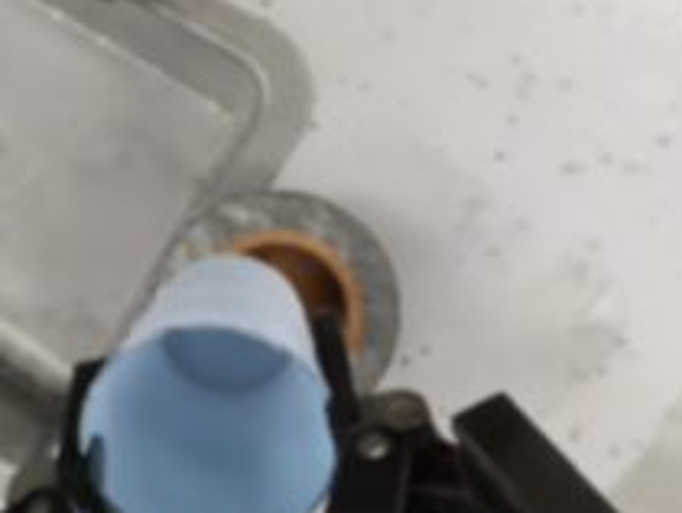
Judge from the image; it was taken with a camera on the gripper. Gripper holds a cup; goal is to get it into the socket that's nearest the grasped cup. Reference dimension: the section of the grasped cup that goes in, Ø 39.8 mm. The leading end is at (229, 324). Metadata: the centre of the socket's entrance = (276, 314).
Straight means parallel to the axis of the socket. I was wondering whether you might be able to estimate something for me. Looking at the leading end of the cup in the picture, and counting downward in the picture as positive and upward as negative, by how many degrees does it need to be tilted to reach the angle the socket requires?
+14.4°

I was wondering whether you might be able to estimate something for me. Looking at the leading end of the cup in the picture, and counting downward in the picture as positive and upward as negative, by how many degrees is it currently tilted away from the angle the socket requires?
-14.4°

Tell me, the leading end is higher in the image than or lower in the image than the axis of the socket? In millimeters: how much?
lower, 1 mm

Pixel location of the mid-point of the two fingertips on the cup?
(215, 355)

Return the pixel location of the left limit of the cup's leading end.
(155, 324)

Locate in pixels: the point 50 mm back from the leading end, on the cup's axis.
(215, 408)

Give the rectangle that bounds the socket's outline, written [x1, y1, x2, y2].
[205, 242, 348, 385]

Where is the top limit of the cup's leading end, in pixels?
(228, 252)

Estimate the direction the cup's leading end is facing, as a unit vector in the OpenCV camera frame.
[0.05, -0.23, 0.97]

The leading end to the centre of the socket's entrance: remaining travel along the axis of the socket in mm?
Hard to tell from nearly end-on: probably 7 to 32 mm. A look from the side would settle it.

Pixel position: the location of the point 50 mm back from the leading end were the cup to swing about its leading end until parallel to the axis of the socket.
(214, 347)

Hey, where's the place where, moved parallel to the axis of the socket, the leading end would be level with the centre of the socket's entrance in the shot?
(234, 316)
